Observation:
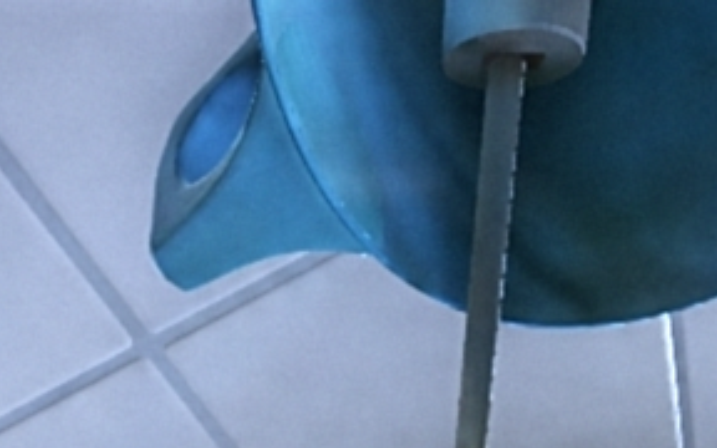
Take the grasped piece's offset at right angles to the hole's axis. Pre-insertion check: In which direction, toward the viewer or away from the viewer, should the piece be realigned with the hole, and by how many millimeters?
Away from the viewer, 4.1 mm
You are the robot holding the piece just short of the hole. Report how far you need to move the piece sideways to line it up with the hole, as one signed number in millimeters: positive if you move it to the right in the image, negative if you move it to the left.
+0.7 mm
